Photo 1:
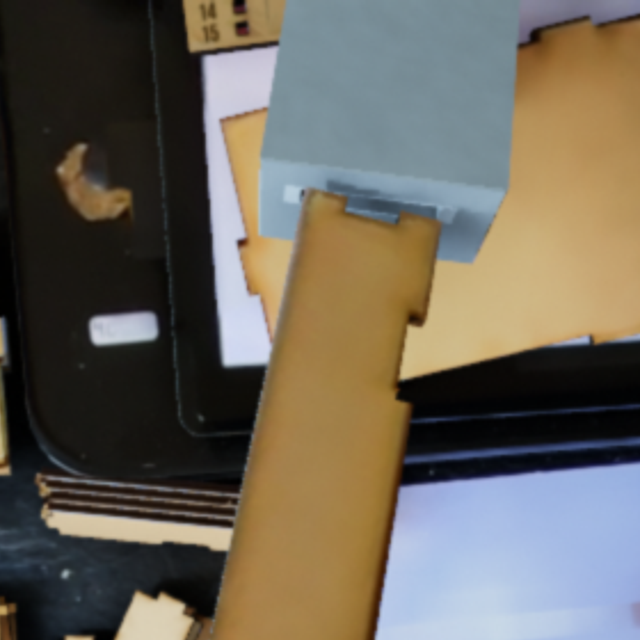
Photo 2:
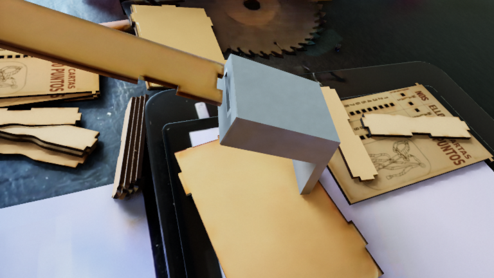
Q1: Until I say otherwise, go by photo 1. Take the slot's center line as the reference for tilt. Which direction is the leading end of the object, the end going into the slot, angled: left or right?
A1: right
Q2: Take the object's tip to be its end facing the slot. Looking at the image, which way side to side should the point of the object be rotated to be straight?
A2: Left
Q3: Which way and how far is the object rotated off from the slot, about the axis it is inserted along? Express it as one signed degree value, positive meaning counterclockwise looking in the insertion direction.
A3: -6°
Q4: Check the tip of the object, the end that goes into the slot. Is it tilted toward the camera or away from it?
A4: Toward the camera
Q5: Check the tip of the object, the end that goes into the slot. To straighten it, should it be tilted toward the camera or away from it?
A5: Away from it
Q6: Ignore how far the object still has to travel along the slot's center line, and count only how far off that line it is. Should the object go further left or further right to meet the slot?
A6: left
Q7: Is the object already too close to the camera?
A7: Yes
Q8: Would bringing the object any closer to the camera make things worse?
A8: Yes
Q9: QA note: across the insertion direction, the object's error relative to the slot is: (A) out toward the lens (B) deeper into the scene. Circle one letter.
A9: A
